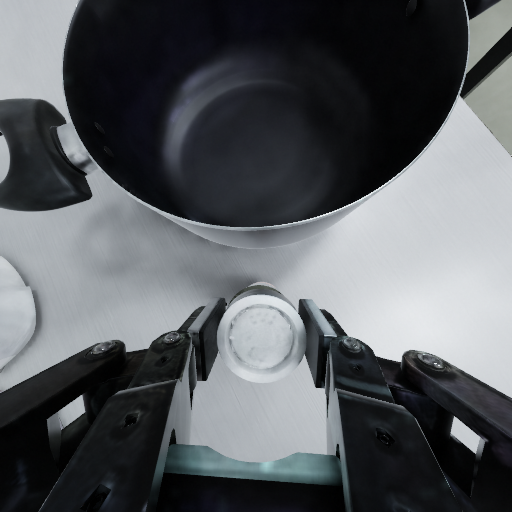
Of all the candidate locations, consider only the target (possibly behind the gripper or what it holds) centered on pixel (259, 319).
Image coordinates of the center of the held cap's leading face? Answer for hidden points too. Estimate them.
(261, 327)

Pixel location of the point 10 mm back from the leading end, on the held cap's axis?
(261, 336)

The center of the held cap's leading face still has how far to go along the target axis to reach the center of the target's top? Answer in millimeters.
Can't tell exactly when looking along the axis: roughly 3 to 15 mm. A look from the side would help.

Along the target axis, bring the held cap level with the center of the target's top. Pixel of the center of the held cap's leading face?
(261, 321)

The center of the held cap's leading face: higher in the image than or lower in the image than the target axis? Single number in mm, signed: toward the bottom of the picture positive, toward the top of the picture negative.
0.9

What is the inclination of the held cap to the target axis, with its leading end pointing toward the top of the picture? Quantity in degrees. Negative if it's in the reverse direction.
9

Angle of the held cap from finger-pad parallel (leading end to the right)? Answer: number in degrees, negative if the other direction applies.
-1

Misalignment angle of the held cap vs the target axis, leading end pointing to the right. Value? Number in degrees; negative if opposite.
-2
